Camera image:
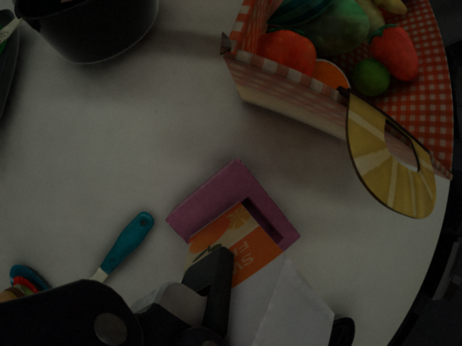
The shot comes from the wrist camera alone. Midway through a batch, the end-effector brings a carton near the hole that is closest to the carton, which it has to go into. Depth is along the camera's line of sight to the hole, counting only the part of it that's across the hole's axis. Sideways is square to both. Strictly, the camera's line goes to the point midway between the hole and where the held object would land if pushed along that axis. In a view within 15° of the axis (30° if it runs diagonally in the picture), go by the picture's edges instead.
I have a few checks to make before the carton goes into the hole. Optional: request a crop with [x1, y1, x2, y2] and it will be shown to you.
[100, 116, 330, 346]
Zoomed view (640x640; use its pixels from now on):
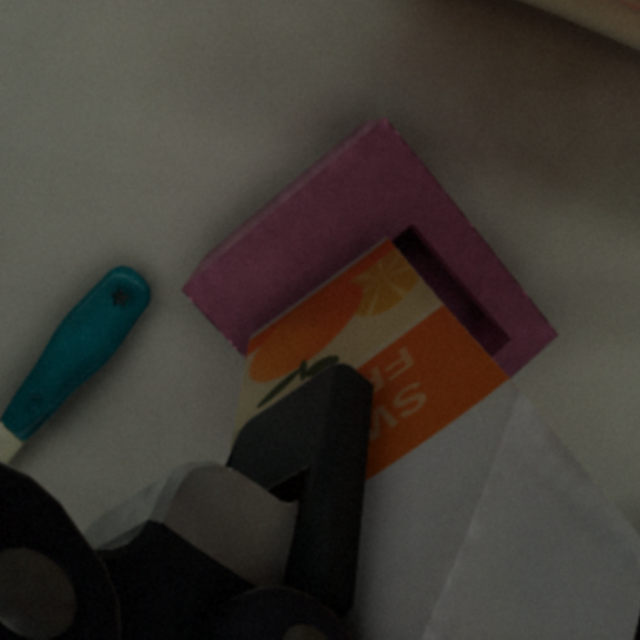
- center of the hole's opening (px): (398, 340)
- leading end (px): (367, 345)
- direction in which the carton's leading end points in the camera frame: [-0.14, -0.07, 0.99]
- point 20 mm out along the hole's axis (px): (416, 373)
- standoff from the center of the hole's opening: 1.1 mm
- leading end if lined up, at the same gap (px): (398, 341)
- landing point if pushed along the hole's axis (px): (367, 343)
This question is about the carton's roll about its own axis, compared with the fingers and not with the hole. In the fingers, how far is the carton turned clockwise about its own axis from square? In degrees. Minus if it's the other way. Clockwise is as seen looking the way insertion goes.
6
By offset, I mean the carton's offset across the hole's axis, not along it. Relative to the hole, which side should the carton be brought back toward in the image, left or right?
Right
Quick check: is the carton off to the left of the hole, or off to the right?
It's off to the left.
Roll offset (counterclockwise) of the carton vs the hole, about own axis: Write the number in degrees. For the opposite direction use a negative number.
-2
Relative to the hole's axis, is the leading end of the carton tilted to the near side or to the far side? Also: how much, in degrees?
2° to the near side
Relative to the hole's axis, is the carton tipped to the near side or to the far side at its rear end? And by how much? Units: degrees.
2° to the far side
